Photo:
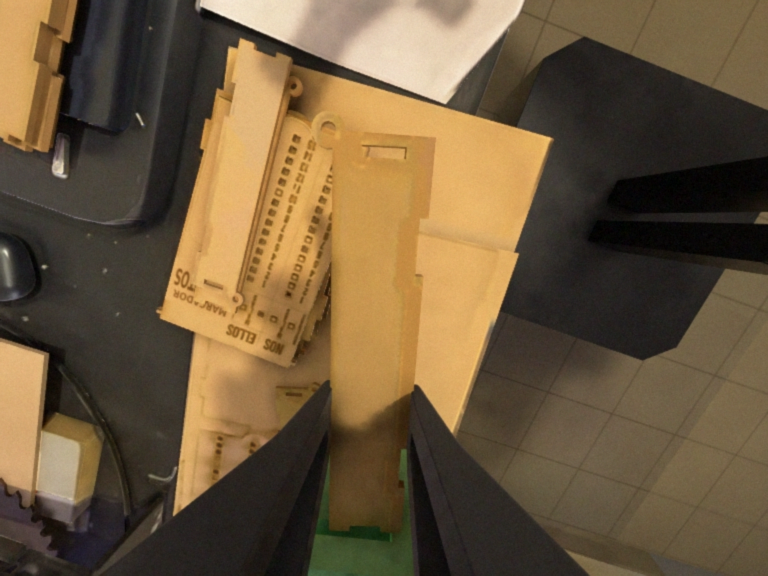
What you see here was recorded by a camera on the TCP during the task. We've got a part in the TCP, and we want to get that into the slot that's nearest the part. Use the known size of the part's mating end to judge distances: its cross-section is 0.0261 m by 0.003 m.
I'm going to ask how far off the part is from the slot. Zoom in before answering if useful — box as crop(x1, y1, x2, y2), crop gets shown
crop(170, 256, 490, 576)
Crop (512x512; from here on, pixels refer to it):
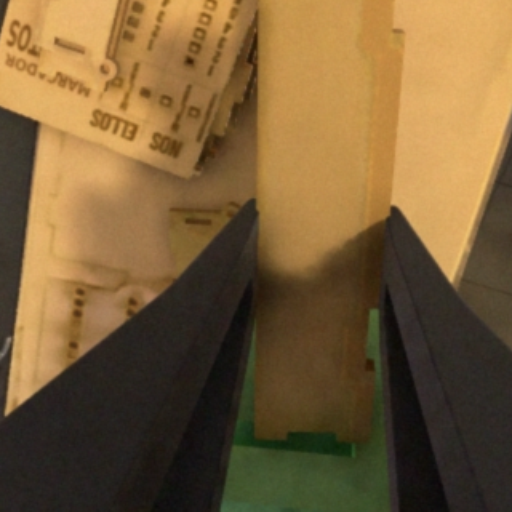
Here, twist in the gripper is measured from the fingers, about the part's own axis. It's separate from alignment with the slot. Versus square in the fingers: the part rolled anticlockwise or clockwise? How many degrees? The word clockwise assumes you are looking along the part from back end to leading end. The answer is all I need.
0°
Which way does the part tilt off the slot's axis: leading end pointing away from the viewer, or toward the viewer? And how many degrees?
1° away
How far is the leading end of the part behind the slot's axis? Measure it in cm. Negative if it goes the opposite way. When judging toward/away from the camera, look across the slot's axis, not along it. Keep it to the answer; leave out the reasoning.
-0.03
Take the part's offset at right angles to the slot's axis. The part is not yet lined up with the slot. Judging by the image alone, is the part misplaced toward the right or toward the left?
Toward the right
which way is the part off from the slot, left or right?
right
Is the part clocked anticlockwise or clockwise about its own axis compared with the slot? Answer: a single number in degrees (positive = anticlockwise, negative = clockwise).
3
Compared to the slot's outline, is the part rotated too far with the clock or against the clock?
against
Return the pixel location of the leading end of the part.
(311, 434)
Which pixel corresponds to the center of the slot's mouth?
(291, 437)
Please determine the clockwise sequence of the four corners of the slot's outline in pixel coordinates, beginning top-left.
(232, 419), (355, 431), (354, 457), (225, 444)
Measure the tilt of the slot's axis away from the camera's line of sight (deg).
38
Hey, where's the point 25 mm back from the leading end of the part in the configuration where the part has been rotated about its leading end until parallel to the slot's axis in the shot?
(316, 342)
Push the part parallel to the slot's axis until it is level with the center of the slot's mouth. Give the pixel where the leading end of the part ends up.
(311, 439)
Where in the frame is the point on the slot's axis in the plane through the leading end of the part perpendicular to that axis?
(291, 432)
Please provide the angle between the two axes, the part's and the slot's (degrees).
1
